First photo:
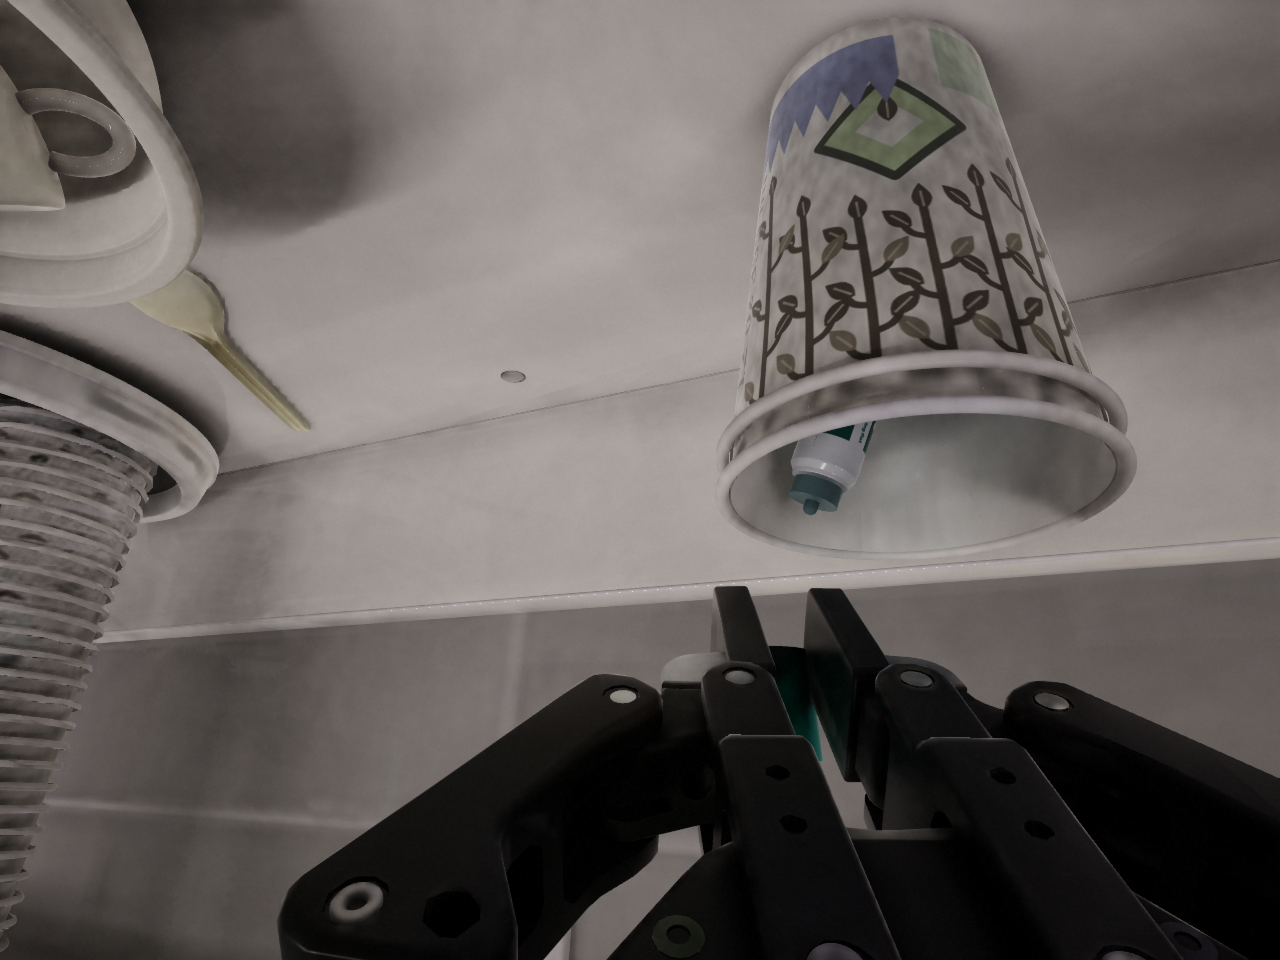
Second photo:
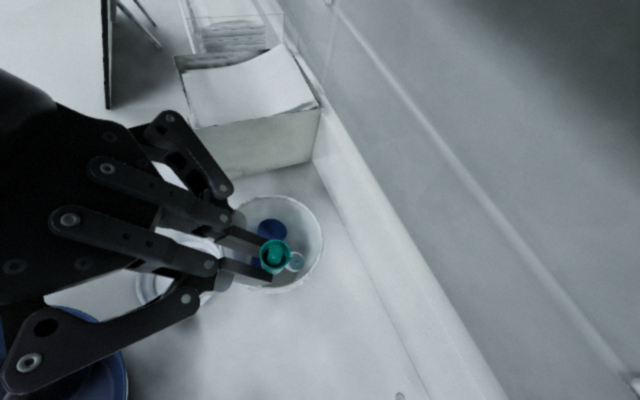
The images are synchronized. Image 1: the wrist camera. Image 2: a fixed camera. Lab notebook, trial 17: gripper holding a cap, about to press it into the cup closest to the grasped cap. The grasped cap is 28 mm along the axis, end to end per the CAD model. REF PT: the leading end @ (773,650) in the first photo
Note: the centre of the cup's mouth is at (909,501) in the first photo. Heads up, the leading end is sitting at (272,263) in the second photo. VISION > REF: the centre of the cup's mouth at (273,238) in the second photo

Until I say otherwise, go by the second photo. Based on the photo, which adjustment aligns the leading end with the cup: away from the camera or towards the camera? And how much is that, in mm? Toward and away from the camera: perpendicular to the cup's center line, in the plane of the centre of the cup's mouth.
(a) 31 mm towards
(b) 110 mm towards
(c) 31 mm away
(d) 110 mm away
c
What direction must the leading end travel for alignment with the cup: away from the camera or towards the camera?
away
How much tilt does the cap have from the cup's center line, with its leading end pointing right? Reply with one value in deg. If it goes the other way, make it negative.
-4.5
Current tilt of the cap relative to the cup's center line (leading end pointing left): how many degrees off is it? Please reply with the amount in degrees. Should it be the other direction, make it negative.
4.5
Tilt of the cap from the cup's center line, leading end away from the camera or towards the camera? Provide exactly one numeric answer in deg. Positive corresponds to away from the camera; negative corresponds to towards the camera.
-0.7
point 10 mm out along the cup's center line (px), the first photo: (913,542)
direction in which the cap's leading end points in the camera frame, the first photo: [0.03, -0.94, 0.33]
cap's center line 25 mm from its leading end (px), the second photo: (275,252)
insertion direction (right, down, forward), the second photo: [-0.16, 0.48, 0.86]
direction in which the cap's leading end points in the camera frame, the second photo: [-0.24, 0.49, 0.84]
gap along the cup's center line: 35 mm
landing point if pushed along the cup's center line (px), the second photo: (273,274)
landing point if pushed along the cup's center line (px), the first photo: (771,501)
